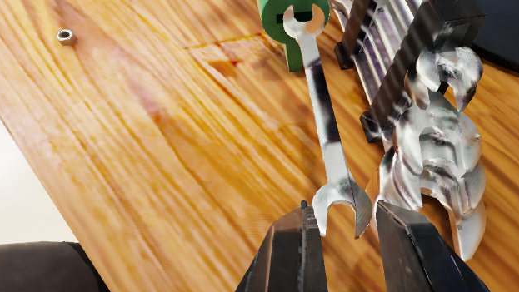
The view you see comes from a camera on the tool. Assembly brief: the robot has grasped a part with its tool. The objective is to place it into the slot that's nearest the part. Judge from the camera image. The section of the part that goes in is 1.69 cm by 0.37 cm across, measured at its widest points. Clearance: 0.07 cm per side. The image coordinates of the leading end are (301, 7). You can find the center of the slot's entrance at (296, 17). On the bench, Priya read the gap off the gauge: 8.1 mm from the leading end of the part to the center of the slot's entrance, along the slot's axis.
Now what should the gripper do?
Swing the part's back end 3.3° to the right, pivoting on its leading end. Turn it 3.5° clockwise, as seen from its back end. Shift the part 3.4 mm to the left and 10.6 mm further from the camera. Then slide it straight in.
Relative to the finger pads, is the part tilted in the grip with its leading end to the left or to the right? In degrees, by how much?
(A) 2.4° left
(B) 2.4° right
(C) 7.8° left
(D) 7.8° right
C
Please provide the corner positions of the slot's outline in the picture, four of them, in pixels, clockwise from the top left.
(276, 14), (316, 10), (315, 20), (276, 23)
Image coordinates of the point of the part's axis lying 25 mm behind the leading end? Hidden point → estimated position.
(310, 52)
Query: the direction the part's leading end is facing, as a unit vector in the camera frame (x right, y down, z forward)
[-0.16, -0.90, 0.40]
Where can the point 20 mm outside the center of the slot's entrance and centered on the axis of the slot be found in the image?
(304, 48)
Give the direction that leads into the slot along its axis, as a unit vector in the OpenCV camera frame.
[-0.21, -0.88, 0.42]
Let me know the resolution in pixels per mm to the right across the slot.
2.2
